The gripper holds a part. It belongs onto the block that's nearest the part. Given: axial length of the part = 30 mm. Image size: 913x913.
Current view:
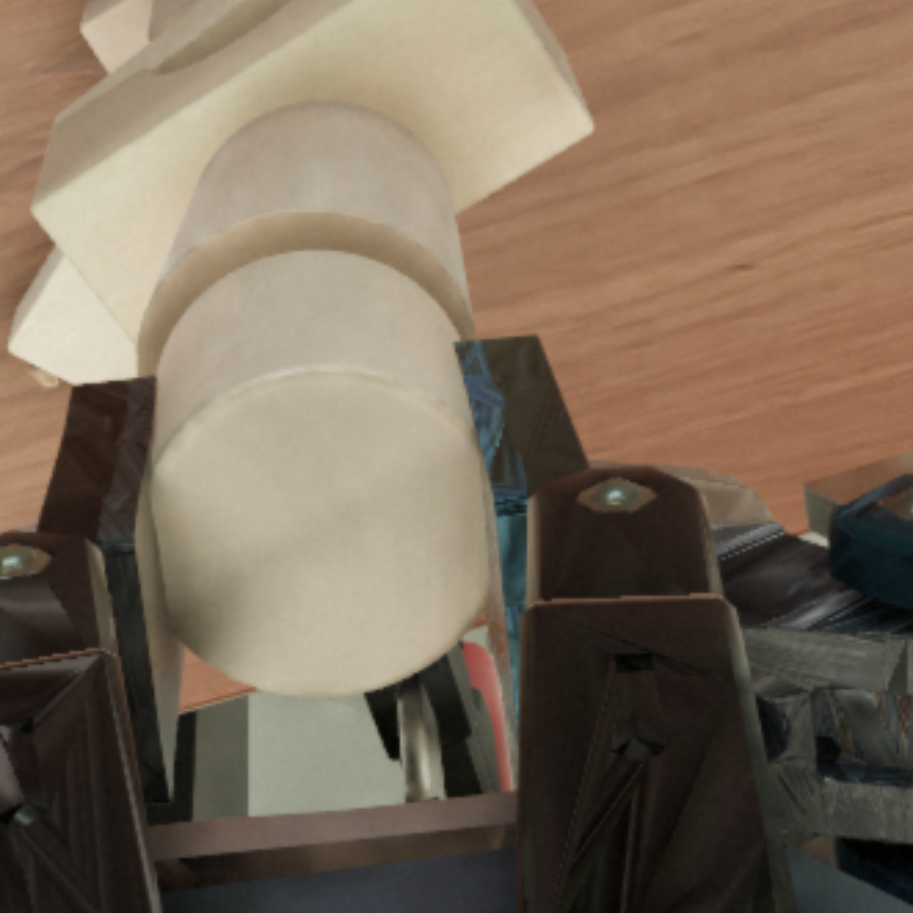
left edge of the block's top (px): [134, 376]
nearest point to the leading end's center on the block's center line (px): [307, 381]
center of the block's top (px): [307, 368]
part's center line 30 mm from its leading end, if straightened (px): [321, 576]
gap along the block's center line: 2.6 mm
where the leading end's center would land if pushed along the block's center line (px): [311, 385]
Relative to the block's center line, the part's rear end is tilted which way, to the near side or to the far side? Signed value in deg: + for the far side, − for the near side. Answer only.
-6
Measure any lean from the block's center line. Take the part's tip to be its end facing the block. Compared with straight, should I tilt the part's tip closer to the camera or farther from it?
Closer to the camera.
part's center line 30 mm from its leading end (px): [323, 540]
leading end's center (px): [312, 398]
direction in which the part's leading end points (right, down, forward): [-0.02, -0.33, 0.94]
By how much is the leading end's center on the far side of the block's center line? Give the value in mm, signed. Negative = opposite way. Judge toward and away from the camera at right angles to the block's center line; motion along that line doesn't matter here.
1.8
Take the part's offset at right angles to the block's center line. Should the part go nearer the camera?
Yes
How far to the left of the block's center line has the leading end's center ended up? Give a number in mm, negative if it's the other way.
-0.4
